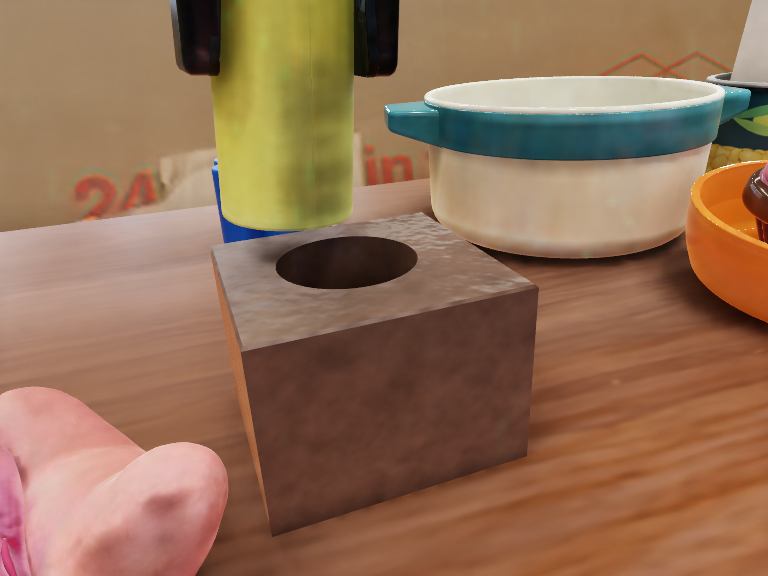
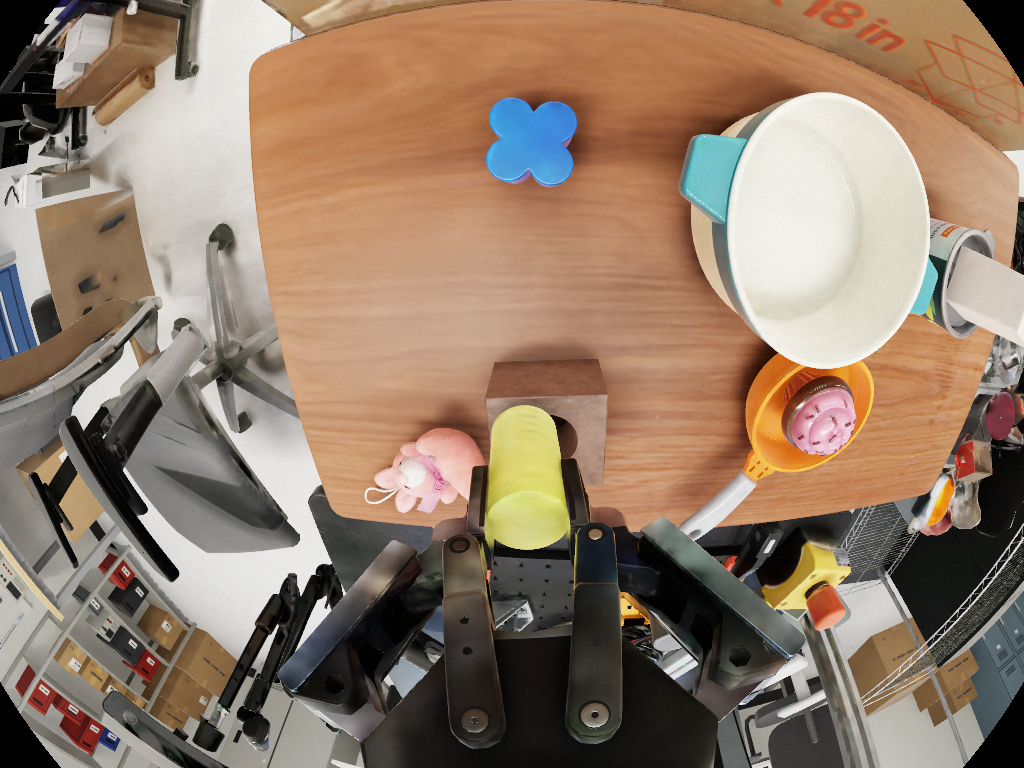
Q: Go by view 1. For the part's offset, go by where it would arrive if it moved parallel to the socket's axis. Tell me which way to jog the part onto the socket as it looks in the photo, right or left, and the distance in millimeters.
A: Right, 12.2 millimeters
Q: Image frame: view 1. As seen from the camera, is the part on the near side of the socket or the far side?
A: far
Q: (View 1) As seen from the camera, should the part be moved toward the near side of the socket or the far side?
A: near
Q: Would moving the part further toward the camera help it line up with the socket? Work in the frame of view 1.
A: Yes
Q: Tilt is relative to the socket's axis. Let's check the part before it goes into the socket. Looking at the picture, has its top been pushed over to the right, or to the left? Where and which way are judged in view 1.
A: Right
